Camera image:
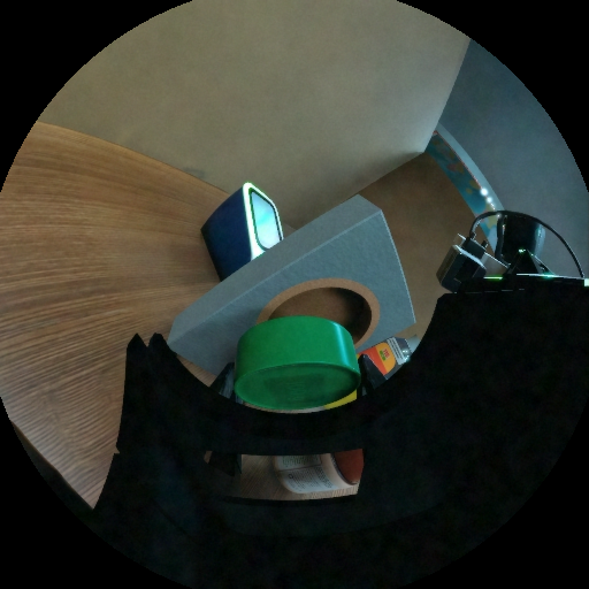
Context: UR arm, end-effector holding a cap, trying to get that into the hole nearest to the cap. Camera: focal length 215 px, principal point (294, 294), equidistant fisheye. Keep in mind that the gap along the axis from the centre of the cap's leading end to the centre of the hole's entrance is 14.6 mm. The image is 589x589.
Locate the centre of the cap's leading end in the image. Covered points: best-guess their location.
(294, 353)
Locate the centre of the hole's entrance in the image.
(320, 330)
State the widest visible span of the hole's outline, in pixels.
109 px
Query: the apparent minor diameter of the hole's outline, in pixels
70 px
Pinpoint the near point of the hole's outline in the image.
(314, 288)
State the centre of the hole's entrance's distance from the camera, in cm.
13.4 cm
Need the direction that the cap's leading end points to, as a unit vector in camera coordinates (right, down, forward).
[-0.06, -0.68, 0.73]
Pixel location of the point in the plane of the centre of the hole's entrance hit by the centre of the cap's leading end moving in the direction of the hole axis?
(292, 334)
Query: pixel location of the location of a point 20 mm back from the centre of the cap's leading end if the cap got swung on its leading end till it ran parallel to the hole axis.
(299, 384)
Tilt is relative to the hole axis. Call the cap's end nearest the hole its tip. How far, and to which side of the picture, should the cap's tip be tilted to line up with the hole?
4° to the left
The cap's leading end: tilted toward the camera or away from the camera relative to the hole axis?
Toward
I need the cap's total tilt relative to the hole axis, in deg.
4°
